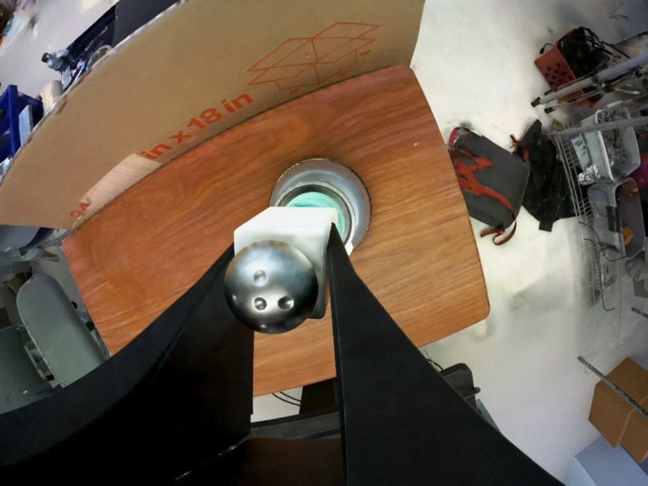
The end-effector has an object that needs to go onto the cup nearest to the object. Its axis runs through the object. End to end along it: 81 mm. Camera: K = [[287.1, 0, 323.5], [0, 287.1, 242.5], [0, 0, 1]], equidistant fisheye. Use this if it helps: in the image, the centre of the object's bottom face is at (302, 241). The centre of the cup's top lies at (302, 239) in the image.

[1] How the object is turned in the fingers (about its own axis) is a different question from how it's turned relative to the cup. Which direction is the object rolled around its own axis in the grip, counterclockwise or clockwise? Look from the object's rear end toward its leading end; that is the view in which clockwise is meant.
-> clockwise
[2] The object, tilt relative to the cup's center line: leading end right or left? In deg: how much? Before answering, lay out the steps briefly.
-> Leading end at (302, 241)
50 mm back along its center line: (283, 268)
If it were straight, that would be at (285, 266)
The difference has a component of 2.2 px left
At about 2.9 px/mm, that's 2.2 / 2.9 = 0.8 mm
Its rear end leans asin(0.8 / 50) = 1° that way, so its leading end points right
So: right, 1 degree
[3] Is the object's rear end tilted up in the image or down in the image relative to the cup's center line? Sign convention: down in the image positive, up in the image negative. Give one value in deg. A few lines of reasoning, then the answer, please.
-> Leading end at (302, 241)
50 mm back along its center line: (283, 268)
If it were straight, that would be at (285, 266)
The difference has a component of 1.9 px down in the image
At about 2.85 px/mm, that's 1.9 / 2.85 = 0.7 mm
Its rear end leans asin(0.7 / 50) = 1° that way, so its leading end points up in the image
So: 1
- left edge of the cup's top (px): (267, 239)
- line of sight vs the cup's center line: 12 degrees
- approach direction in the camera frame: [0.04, -0.18, 0.98]
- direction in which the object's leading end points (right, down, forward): [0.05, -0.19, 0.98]
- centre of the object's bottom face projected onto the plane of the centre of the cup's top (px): (303, 239)
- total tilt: 1 degree
